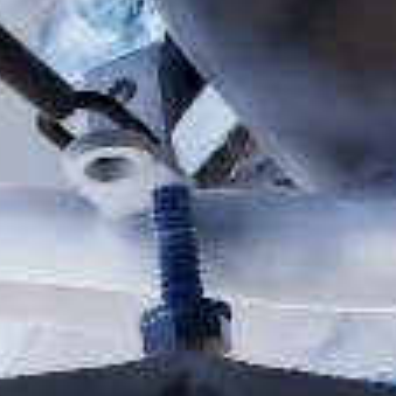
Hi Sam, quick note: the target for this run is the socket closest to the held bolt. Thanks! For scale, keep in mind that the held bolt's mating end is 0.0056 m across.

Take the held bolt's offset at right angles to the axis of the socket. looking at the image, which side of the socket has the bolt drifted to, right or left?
right
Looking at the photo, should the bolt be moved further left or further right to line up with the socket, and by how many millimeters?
Further left, 7.8 mm
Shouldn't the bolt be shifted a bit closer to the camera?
Yes
